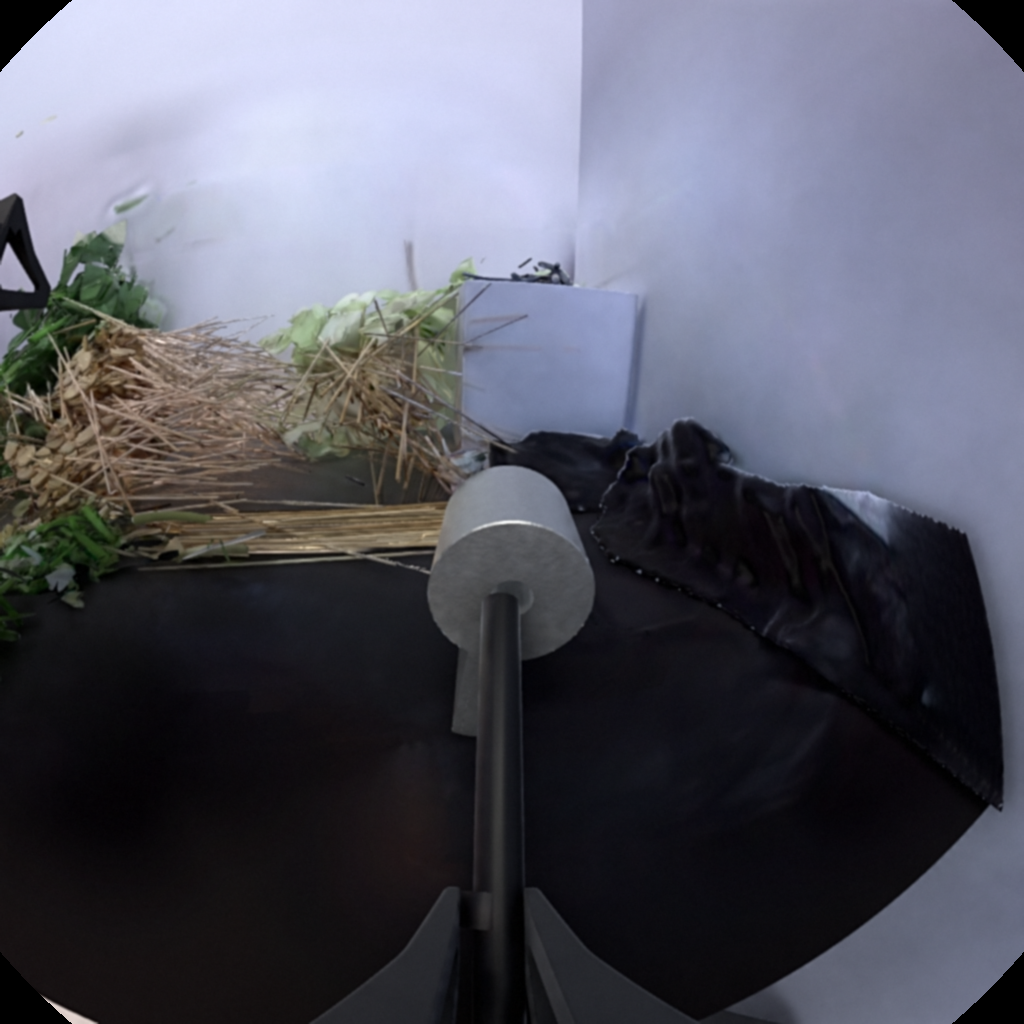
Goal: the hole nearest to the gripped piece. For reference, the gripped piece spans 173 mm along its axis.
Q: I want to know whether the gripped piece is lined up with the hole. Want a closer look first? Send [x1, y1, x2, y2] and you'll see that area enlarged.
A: [400, 560, 620, 780]
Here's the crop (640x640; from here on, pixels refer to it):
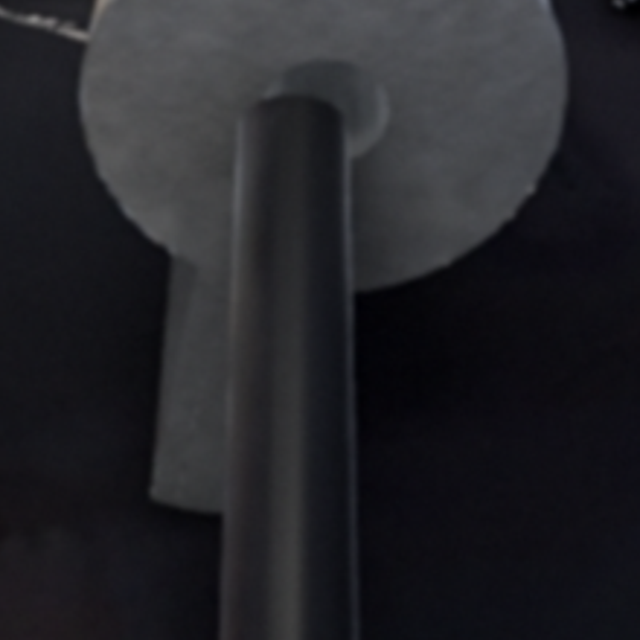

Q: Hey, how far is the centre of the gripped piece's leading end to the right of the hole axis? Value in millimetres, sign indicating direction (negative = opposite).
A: -4

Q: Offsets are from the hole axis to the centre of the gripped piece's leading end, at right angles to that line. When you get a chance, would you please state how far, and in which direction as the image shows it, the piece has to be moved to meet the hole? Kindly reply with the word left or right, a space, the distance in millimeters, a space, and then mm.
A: right 4 mm

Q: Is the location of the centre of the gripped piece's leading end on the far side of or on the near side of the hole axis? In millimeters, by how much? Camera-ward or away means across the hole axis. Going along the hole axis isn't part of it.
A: 0 mm

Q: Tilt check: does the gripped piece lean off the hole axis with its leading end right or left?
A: Right

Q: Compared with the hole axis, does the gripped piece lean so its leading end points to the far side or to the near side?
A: Near side

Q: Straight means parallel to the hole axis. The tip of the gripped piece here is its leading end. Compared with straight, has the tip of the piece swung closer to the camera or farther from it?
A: closer

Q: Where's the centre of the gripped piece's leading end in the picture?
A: [293, 126]

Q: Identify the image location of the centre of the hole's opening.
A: [325, 112]

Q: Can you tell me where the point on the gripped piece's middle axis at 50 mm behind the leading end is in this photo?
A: [287, 548]

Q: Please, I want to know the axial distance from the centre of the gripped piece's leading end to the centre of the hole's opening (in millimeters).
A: 2 mm

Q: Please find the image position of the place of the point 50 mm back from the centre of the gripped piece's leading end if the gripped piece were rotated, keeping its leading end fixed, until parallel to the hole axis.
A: [302, 453]

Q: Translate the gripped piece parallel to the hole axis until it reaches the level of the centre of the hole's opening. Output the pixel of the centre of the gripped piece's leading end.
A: [292, 114]
